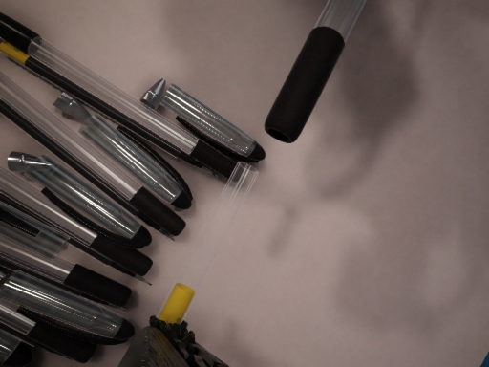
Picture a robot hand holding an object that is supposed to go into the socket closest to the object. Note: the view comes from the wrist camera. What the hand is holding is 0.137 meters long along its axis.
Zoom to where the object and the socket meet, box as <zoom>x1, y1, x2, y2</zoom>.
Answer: <zoom>120, 50, 370, 300</zoom>
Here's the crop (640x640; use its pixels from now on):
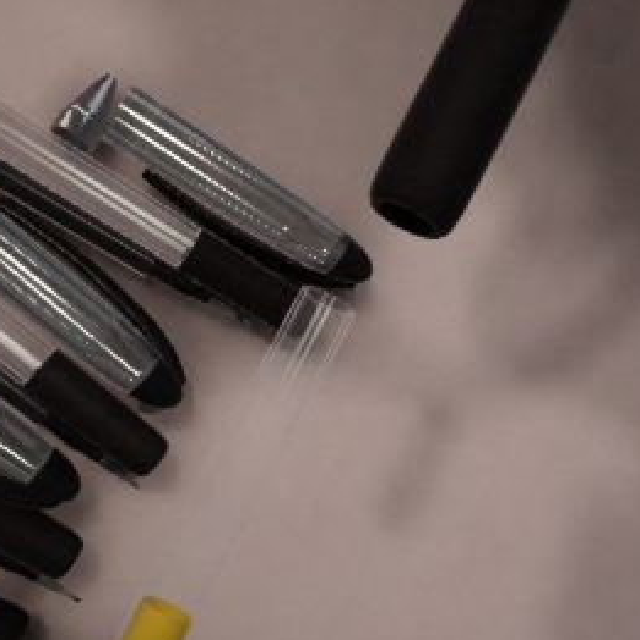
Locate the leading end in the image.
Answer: x=328, y=300
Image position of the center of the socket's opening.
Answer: x=406, y=217
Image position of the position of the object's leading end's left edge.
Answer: x=301, y=287
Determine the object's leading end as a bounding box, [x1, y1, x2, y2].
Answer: [301, 285, 354, 315]
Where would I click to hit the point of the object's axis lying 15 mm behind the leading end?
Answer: x=254, y=443
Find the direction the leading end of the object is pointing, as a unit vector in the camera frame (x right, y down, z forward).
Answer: [0.45, -0.88, 0.18]
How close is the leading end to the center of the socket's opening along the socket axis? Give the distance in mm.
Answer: 11 mm
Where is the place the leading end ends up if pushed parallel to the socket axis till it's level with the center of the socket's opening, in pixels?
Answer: x=380, y=199
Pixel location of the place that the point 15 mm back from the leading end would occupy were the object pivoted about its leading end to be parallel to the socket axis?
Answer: x=254, y=442
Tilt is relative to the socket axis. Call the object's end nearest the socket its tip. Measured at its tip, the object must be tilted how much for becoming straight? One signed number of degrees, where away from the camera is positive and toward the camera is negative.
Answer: -8°
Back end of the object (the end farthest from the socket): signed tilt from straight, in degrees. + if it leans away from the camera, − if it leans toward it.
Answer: -8°
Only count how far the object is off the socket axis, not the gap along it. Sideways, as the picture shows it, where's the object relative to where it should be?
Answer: Too far left
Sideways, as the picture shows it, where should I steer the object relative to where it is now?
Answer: Further right
